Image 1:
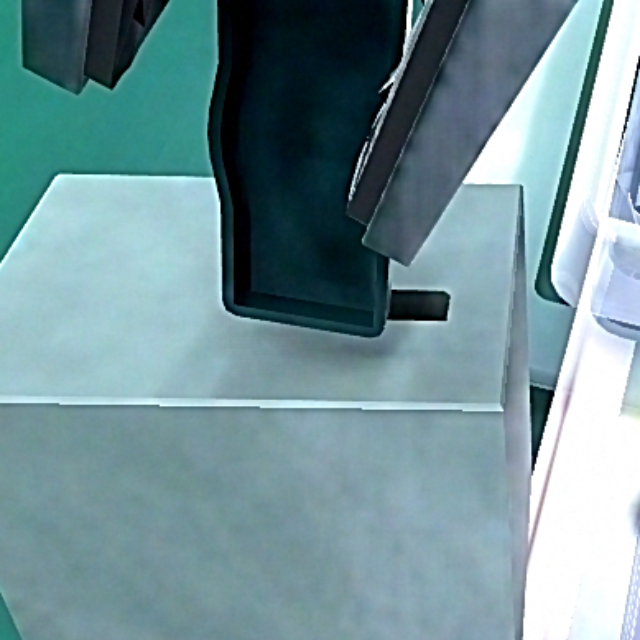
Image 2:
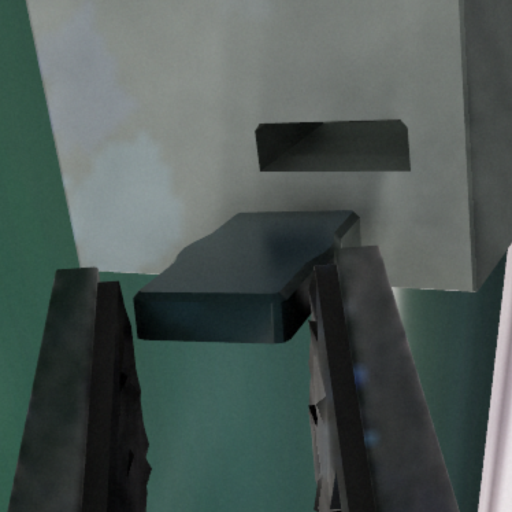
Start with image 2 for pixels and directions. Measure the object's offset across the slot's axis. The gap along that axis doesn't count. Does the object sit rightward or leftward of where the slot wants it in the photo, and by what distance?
Leftward, 1 mm

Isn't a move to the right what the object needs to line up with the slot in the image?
Yes

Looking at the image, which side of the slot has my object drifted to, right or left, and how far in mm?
Left, 1 mm

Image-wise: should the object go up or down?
Up

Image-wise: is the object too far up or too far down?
Too far down

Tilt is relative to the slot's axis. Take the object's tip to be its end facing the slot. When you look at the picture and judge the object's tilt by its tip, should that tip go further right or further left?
The tip should go further right.

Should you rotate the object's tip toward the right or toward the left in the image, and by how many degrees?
Toward the right, 7.6°

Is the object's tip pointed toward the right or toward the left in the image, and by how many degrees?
Toward the left, 7.6°

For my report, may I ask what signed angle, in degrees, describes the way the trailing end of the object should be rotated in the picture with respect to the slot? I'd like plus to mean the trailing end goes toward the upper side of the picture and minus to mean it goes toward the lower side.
-8.4°
